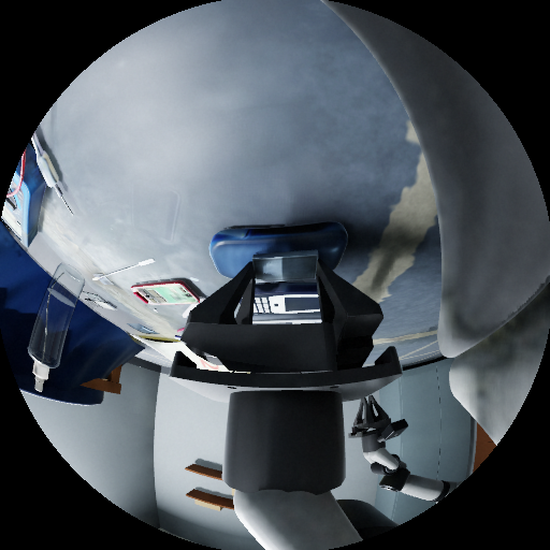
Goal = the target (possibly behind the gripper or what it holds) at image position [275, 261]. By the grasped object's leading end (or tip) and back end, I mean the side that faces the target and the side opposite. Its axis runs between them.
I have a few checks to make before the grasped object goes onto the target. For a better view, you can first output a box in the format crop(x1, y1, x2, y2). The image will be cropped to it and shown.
crop(150, 100, 440, 390)
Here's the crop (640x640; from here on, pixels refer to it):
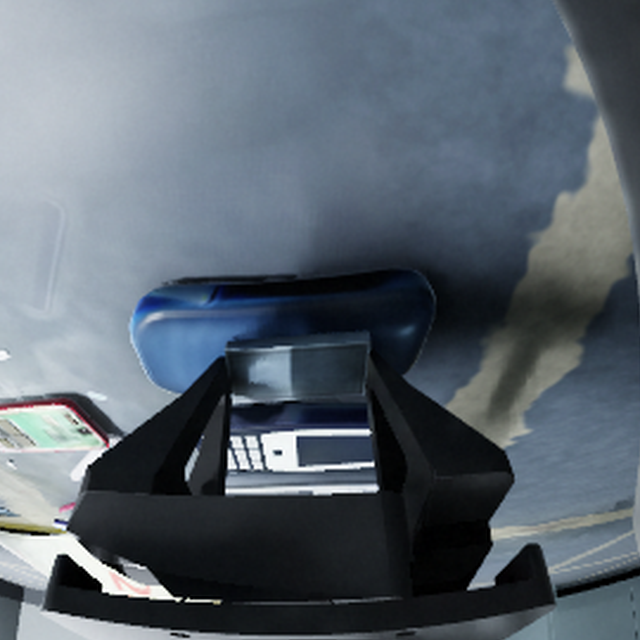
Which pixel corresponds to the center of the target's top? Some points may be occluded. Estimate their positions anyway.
(277, 356)
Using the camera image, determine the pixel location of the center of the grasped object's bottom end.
(296, 364)
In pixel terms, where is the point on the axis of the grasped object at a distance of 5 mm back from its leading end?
(296, 374)
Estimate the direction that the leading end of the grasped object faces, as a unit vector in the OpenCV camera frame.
[0.03, -0.76, 0.64]
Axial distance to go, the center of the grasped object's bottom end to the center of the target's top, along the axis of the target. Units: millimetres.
3 mm
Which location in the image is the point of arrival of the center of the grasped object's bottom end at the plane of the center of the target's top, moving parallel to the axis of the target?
(296, 357)
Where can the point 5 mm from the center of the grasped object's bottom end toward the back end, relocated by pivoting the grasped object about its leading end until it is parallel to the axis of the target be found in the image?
(296, 375)
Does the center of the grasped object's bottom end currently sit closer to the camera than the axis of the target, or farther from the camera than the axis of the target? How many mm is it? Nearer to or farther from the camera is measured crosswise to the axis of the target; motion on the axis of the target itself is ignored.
0 mm
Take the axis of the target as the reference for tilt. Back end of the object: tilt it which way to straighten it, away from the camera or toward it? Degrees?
Away from the camera, 6°
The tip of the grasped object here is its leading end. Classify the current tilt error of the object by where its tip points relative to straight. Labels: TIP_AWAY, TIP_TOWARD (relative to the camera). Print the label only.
TIP_AWAY
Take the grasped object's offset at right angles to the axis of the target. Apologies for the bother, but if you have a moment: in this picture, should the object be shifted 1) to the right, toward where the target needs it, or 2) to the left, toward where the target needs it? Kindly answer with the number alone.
2
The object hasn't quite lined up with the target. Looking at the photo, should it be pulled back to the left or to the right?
It should be pulled back to the left.
